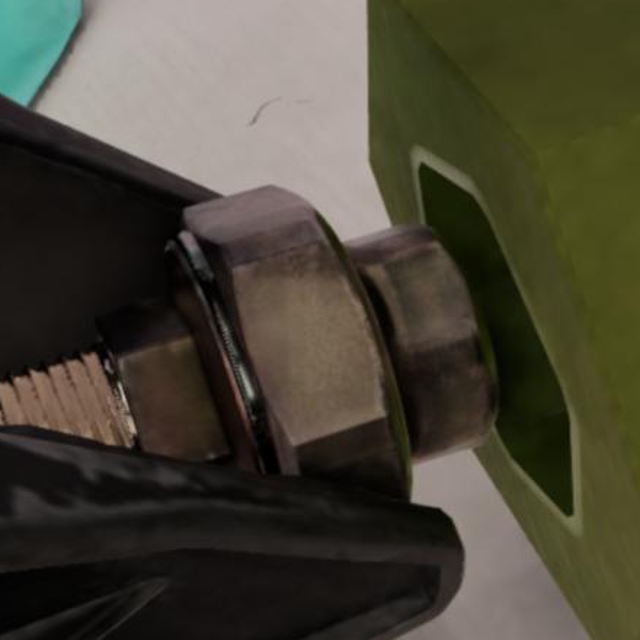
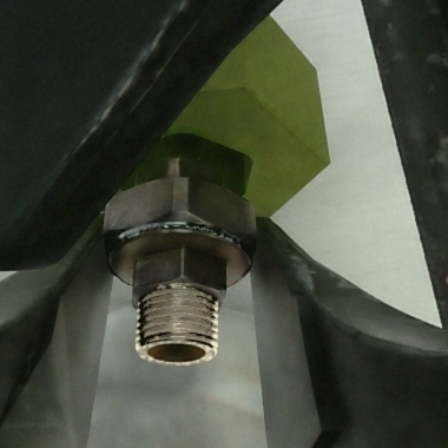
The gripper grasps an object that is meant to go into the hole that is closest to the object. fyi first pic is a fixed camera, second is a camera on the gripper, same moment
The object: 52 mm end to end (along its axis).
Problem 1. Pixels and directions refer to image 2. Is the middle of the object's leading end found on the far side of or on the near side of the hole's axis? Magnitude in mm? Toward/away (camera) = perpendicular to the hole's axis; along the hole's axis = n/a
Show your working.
Image 2: leading end at x=181, y=182, hole at x=183, y=176
Image 1: leading end at x=455, y=328, hole at x=493, y=338
Let g be the gap along the axis, d the offset away from image 2's camera, and s the offset to the right in image 2
s ≈ -0.5 mm
In image 2 it looks 1.7 mm out along the axis: 0.85 g + 0.53 d = 1.7
In image 1 it looks -2.8 mm across the axis (down is positive): 0.6 d + 0.8 s = -2.8
Solving: g = 4.5 mm, d = -4.0 mm
Final answer: 4.0 mm to the near side

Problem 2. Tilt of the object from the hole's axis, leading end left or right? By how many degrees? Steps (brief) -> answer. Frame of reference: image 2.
Leading end at x=181, y=182
50 mm back along its center line: x=176, y=347
If it were straight, that would be at x=176, y=353
The difference has a component of 0.1 px left
At about 4.08 px/mm, that's 0.1 / 4.08 = 0.0 mm
Its rear end leans asin(0.0 / 50) = 0° that way
Final answer: 0 deg

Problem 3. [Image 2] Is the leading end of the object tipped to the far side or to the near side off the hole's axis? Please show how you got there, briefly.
Leading end at x=181, y=182
50 mm back along its center line: x=176, y=347
If it were straight, that would be at x=176, y=353
The difference has a component of 4.9 px to the near side
At about 0.9 px/mm, that's 4.9 / 0.9 = 5.4 mm
Its rear end leans asin(5.4 / 50) = 6° that way, so its leading end points to the far side
Final answer: far side

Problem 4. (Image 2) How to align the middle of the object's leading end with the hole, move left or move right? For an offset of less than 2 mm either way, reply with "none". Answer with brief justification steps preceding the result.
Leading end at x=181, y=182, hole at x=183, y=176
Gap along the axis ≈ 4.4 mm
Pushed straight in, it lands at x=182, y=169
Its miss has a component of 1.6 px left
Scale that way ≈ 3.24 px/mm
Offset = 1.6 / 3.24 = 0.5 mm
Final answer: none
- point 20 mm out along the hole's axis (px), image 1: x=336, y=401
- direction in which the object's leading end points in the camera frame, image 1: [0.91, -0.29, 0.30]
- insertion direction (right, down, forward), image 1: [0.91, -0.36, 0.22]
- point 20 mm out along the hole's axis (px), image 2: x=181, y=234
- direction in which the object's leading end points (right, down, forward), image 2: [0.00, -0.80, 0.60]
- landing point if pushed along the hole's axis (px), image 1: x=490, y=314
